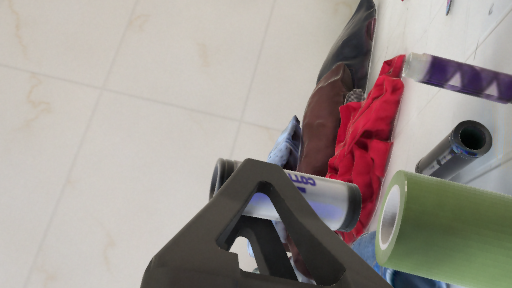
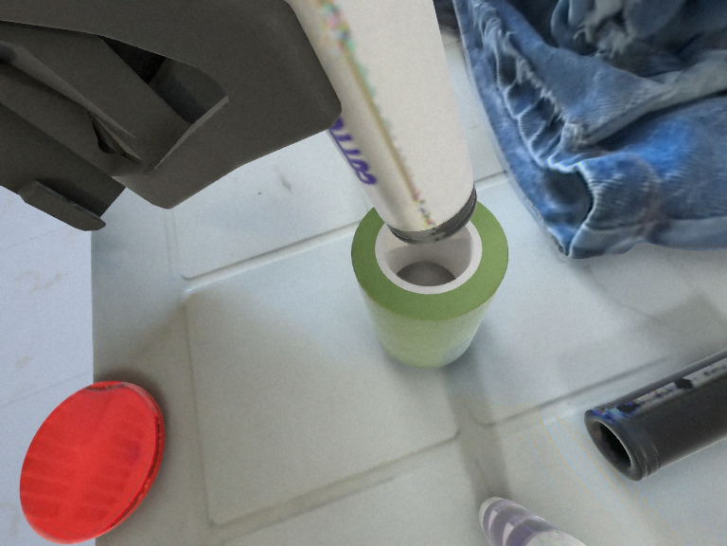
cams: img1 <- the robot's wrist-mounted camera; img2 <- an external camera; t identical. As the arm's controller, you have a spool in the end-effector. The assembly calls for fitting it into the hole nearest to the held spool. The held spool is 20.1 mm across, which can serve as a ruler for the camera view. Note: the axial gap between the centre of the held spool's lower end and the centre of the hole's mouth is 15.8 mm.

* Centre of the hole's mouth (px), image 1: (389, 216)
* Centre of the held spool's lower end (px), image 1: (350, 207)
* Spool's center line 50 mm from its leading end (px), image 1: (231, 185)
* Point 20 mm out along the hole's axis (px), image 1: (340, 204)
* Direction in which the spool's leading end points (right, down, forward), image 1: [0.96, 0.20, 0.21]
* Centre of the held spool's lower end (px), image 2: (429, 206)
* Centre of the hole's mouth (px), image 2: (427, 245)
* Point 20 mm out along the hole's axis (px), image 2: (430, 194)
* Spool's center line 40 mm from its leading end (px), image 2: (347, 14)
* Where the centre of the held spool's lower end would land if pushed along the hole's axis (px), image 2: (427, 245)
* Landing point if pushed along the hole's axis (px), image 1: (389, 217)
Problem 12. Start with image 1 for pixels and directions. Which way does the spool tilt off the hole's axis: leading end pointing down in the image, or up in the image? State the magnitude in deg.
Up, 3°
